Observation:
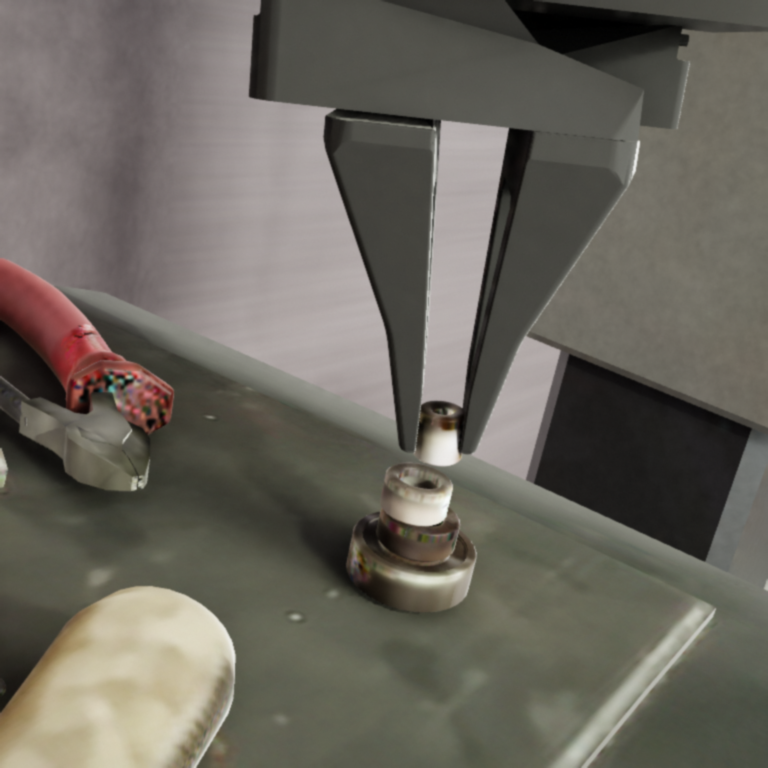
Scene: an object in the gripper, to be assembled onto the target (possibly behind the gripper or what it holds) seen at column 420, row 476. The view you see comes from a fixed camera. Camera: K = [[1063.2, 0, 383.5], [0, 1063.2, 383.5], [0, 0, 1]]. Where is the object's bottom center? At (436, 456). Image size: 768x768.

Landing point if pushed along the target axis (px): (430, 481)
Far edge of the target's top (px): (423, 462)
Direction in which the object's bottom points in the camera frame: [-0.10, 0.92, 0.37]
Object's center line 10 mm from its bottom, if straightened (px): (445, 417)
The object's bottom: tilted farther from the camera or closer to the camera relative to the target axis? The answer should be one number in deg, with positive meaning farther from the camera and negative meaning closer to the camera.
1
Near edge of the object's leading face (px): (434, 467)
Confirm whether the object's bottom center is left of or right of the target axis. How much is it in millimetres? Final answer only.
Right, 2.6 mm
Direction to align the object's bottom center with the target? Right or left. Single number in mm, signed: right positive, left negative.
-2.6
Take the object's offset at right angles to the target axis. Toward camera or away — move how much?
1.3 mm away from the camera.
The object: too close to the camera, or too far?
Too close
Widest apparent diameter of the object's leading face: 49 px
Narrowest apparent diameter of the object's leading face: 21 px
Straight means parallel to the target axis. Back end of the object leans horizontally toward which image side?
Left
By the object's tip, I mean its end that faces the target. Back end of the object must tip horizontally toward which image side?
Right
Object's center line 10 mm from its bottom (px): (442, 416)
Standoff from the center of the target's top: 6.4 mm
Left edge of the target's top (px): (386, 468)
